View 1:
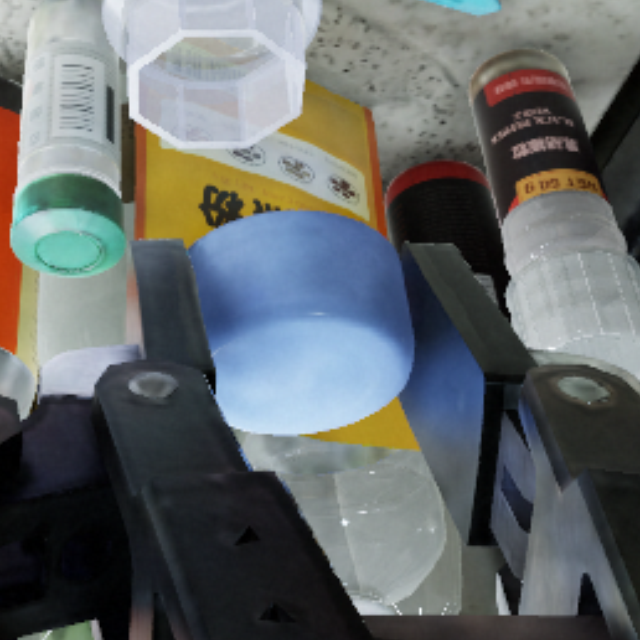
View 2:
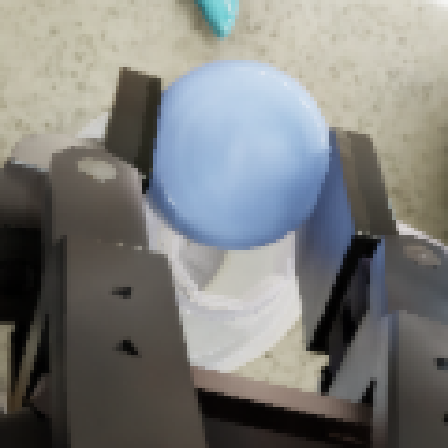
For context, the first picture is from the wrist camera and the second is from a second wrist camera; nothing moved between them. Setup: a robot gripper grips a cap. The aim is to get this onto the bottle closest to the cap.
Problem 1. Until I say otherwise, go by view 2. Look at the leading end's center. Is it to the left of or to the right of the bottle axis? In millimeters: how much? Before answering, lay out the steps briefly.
Leading end at [226, 157], bottle at [236, 245]
Gap along the axis ≈ 22.1 mm
Pushed straight on, it lands at [206, 163]
Its miss has a component of 30.1 px left
Scale that way ≈ 5.01 px/mm
Offset = 30.1 / 5.01 = 6.0 mm
Answer: 6.0 mm left
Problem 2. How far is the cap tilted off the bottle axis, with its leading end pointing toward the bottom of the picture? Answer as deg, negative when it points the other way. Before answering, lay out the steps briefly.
Leading end at [226, 157]
10 mm back along its center line: [234, 155]
If it were straight, that would be at [236, 153]
The difference has a component of 1.4 px toward the bottom of the picture
At about 6.02 px/mm, that's 1.4 / 6.02 = 0.2 mm
Its tail end leans asin(0.2 / 10) = 1° that way, so its leading end points toward the top of the picture
Answer: -1
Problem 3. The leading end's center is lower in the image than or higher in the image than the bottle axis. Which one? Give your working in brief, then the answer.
Leading end at [226, 157], bottle at [236, 245]
Gap along the axis ≈ 22.1 mm
Pushed straight on, it lands at [206, 163]
Its miss has a component of 82.4 px toward the top of the picture
Scale that way ≈ 5.05 px/mm
Offset = 82.4 / 5.05 = 16.3 mm
Answer: higher
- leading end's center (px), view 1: [284, 282]
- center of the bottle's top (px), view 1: [215, 91]
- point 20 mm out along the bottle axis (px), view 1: [222, 203]
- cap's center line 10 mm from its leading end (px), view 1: [293, 344]
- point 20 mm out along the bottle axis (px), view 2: [257, 249]
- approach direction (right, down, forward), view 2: [-0.21, 0.21, 0.95]
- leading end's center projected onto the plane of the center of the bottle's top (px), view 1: [271, 158]
